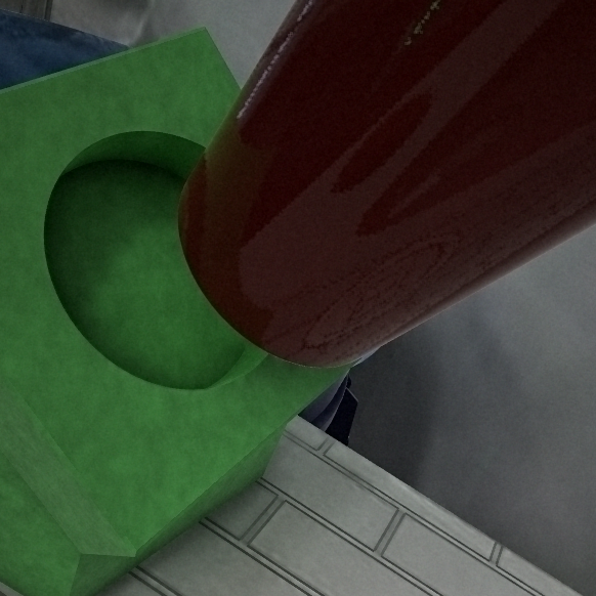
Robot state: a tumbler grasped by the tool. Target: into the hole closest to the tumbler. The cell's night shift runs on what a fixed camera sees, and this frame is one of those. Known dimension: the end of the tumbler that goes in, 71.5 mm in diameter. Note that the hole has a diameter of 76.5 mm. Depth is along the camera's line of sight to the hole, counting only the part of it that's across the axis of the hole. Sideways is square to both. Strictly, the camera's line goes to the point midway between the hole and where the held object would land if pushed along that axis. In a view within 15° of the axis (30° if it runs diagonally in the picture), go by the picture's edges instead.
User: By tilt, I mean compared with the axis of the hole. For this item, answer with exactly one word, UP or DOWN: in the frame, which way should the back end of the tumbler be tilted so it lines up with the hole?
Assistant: DOWN
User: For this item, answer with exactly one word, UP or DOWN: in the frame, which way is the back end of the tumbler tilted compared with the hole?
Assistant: UP
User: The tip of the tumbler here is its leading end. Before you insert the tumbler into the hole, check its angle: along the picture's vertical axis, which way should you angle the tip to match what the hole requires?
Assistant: Up
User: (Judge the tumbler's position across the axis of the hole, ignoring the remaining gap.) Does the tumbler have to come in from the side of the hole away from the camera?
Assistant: Yes
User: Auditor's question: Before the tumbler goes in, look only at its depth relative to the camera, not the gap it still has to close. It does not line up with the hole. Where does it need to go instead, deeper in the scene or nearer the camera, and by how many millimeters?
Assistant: Nearer the camera, 15.7 mm
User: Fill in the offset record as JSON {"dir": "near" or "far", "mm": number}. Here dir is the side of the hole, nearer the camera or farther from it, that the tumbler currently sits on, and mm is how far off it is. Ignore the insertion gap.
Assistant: {"dir": "far", "mm": 15.7}
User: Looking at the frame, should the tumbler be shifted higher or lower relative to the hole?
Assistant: Higher
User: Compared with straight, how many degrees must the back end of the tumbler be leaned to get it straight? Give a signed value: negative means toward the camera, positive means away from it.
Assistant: -7°
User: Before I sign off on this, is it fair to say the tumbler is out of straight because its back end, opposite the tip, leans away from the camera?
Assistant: Yes
